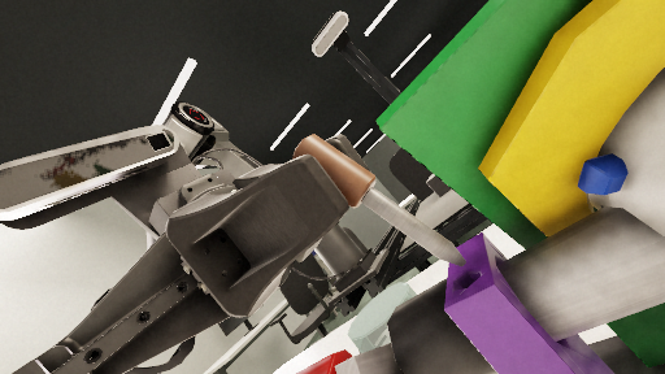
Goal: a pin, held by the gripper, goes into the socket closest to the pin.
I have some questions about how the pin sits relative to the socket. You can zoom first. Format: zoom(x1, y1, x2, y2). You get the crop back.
zoom(350, 170, 500, 320)
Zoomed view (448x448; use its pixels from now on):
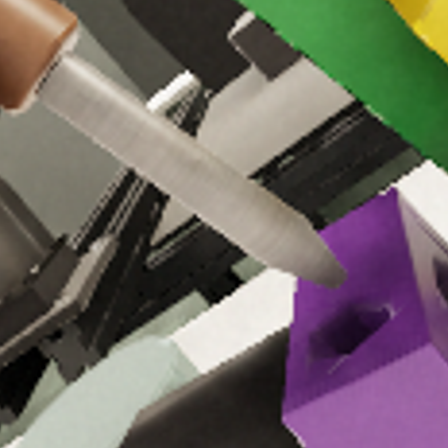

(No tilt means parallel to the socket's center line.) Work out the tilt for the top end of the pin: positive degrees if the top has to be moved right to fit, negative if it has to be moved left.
+13.9°

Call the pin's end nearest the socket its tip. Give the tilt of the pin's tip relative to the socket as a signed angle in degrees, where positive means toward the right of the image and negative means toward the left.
+13.9°

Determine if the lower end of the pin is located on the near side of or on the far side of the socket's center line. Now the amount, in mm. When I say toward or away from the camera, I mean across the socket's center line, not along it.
far side, 2.6 mm

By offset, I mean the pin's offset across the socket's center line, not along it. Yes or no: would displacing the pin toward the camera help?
Yes

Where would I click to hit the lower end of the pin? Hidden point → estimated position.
[341, 282]

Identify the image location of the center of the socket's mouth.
[348, 324]

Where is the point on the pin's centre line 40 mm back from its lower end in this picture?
[4, 39]

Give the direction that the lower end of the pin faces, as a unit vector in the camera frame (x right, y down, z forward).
[0.79, 0.58, -0.22]

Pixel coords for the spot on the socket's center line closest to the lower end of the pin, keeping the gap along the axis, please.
[330, 303]

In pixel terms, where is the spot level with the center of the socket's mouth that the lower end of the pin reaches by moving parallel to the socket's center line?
[359, 302]
